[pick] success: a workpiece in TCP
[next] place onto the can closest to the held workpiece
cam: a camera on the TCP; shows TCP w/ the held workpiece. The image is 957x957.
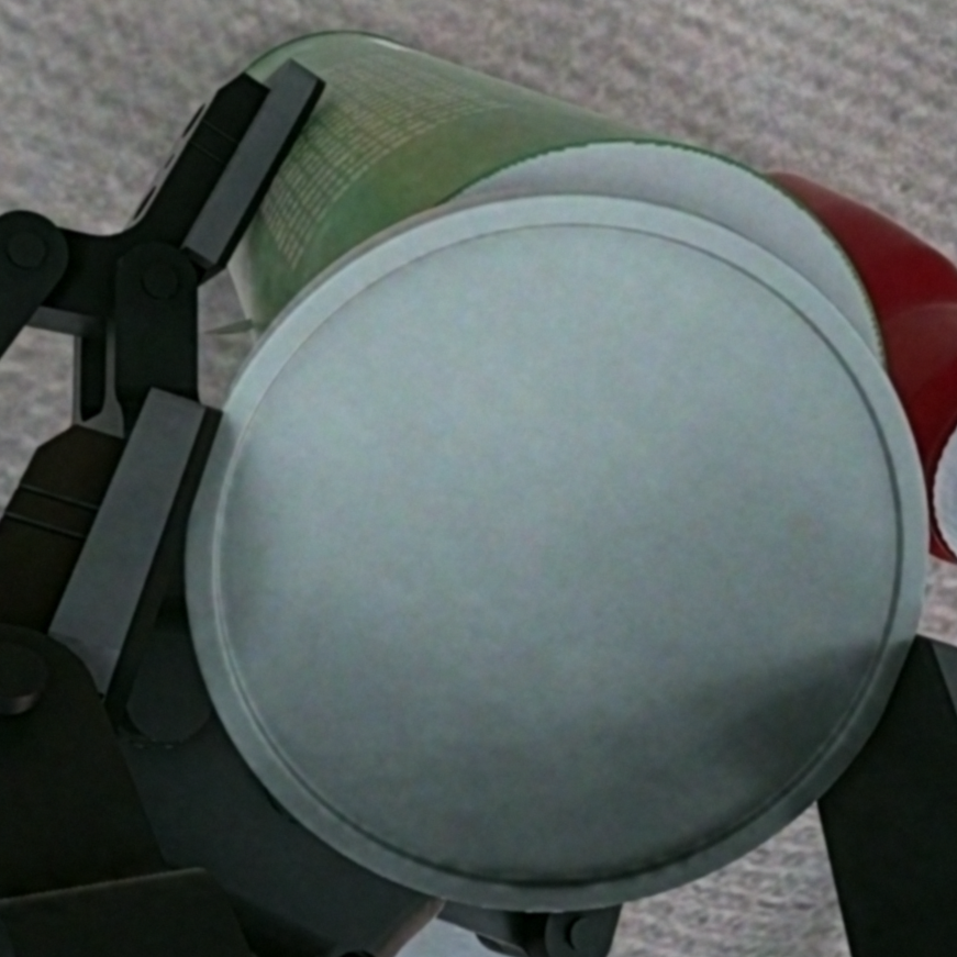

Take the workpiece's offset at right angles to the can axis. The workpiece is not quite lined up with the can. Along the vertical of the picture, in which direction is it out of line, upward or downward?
Downward

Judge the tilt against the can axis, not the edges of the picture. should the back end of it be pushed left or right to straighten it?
right

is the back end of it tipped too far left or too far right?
left

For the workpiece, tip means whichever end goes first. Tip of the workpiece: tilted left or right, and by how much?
Right by 10°

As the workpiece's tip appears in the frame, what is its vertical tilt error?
Tip tilted down

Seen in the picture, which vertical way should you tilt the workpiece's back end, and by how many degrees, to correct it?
Down, 4°

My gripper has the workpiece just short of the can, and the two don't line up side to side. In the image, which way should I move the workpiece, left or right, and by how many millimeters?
Right, 11.3 mm

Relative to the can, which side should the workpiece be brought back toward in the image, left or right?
Right

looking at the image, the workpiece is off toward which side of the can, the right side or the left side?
the left side
